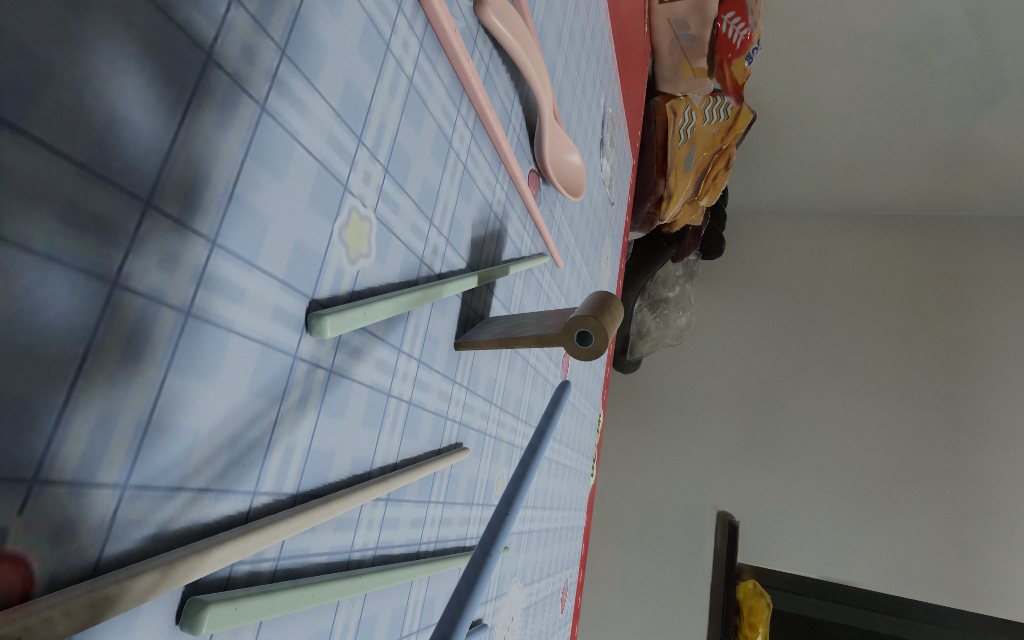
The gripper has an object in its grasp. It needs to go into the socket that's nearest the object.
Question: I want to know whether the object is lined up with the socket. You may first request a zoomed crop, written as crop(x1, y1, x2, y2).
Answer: crop(520, 310, 650, 440)
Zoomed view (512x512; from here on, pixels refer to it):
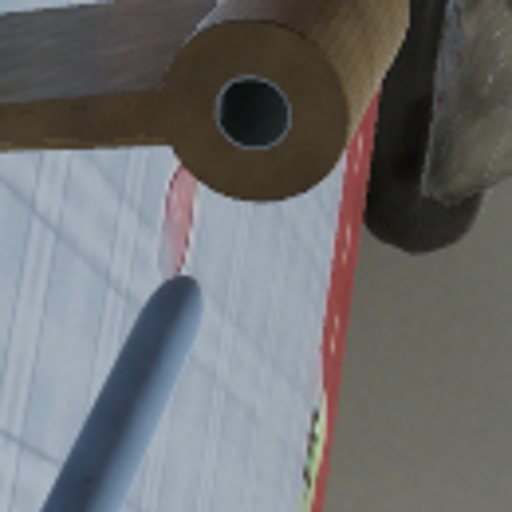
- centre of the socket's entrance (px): (252, 113)
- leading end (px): (188, 281)
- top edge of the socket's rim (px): (254, 79)
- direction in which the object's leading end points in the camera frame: [0.34, -0.47, 0.81]
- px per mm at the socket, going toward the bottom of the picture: 9.2
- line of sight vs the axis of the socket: 22.8°
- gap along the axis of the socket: 36 mm
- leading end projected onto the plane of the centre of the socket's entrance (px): (275, 140)
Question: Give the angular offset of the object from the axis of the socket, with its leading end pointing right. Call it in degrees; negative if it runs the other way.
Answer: 1.0
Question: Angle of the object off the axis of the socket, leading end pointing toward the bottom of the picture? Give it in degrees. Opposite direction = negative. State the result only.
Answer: -11.0
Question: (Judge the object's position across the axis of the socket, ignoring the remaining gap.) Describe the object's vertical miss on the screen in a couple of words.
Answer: Too far down
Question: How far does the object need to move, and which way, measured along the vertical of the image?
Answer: 3 mm toward the top
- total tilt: 11.0°
